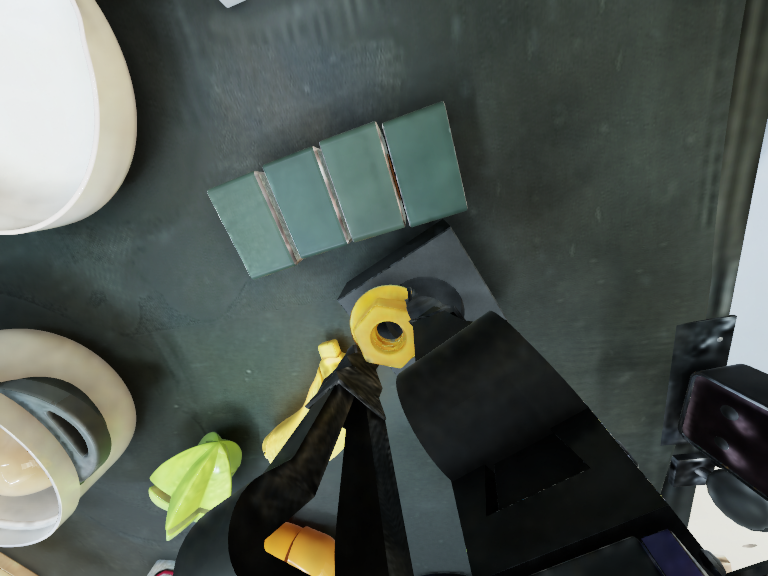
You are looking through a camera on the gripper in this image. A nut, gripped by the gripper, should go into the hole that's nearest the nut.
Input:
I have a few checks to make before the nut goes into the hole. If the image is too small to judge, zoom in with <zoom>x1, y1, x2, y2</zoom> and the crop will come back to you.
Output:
<zoom>270, 170, 530, 430</zoom>
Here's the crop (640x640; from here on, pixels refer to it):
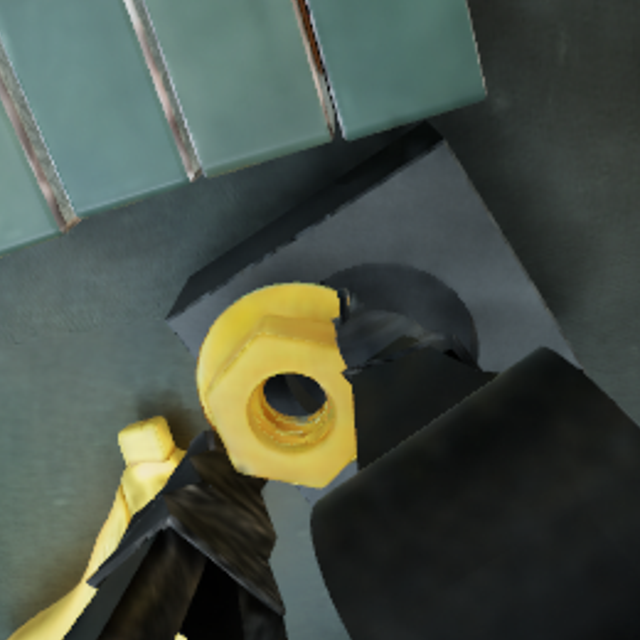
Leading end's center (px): x=297, y=380
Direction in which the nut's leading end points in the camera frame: [0.10, -0.28, 0.95]
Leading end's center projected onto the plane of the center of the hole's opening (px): x=300, y=349
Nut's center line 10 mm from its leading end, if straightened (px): x=295, y=410
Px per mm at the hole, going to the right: 5.5
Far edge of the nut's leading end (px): x=302, y=471
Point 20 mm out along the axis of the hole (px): x=387, y=410

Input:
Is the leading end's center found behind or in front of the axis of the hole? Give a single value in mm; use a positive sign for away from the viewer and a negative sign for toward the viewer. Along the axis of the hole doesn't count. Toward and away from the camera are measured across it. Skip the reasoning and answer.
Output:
-1.7

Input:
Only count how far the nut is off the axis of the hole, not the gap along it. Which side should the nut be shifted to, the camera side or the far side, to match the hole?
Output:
The far side, 1.7 mm.
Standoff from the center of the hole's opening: 12.5 mm

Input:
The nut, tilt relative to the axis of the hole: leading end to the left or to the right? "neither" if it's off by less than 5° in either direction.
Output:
neither
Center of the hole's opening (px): x=379, y=355
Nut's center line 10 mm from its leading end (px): x=292, y=406
